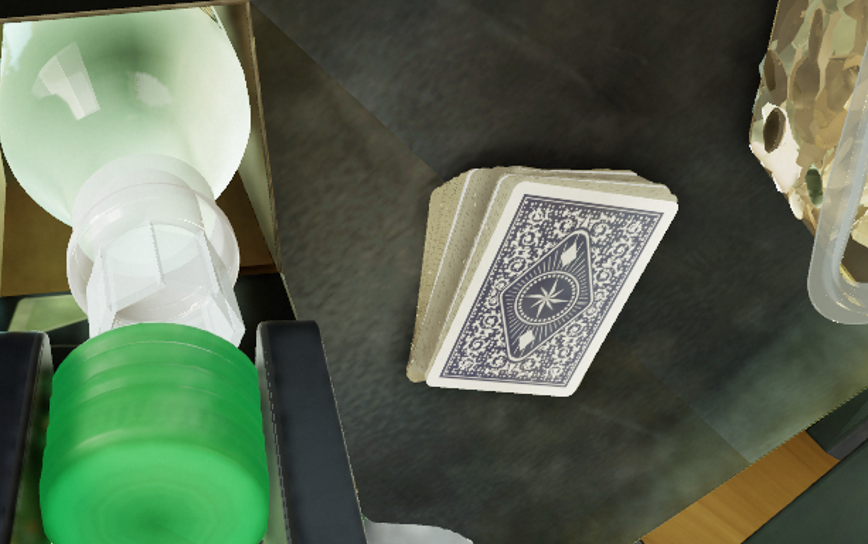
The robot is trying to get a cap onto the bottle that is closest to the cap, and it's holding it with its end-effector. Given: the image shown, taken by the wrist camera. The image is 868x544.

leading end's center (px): [157, 393]
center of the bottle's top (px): [168, 341]
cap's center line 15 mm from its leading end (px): [156, 495]
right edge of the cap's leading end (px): [262, 383]
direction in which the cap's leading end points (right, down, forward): [-0.02, -0.59, 0.81]
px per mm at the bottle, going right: 7.7
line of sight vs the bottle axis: 40°

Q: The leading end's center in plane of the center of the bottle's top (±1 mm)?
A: no
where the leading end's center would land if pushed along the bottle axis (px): [147, 330]

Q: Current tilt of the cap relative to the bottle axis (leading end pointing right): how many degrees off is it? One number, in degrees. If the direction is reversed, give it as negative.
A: 7

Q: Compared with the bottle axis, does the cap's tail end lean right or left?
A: left

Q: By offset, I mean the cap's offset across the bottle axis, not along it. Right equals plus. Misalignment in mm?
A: -2 mm

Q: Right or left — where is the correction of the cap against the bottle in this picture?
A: Right

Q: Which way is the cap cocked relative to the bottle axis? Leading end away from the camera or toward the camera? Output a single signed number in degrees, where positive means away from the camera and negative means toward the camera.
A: -2

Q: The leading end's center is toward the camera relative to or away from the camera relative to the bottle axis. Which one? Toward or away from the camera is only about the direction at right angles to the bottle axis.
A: toward
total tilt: 7°
